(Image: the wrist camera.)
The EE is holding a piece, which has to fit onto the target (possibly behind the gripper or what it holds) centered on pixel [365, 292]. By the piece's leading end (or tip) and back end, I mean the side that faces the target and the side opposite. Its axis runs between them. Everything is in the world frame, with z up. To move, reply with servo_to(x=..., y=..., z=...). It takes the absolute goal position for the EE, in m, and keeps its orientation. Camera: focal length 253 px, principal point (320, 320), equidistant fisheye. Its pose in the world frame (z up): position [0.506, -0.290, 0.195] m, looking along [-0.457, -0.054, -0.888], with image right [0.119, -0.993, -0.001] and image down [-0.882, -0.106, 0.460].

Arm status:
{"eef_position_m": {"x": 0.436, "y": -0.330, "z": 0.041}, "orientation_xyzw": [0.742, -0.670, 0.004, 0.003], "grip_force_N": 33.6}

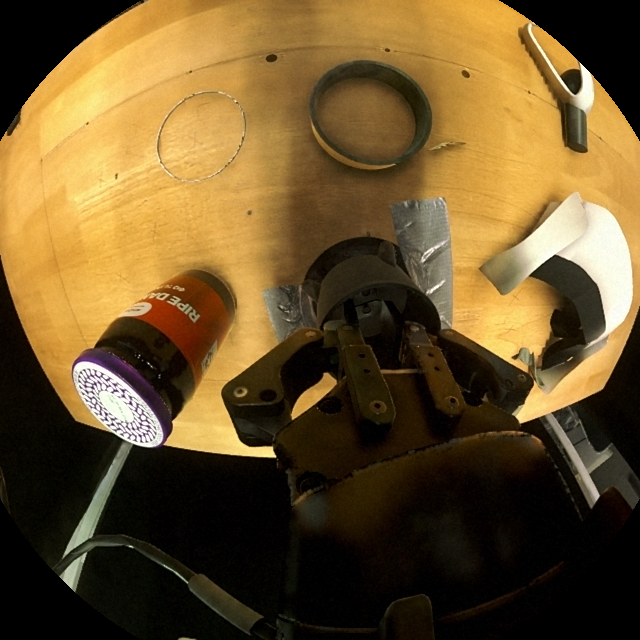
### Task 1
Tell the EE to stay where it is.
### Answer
servo_to(x=0.436, y=-0.330, z=0.041)

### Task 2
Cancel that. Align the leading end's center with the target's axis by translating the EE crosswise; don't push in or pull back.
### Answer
servo_to(x=0.436, y=-0.336, z=0.041)
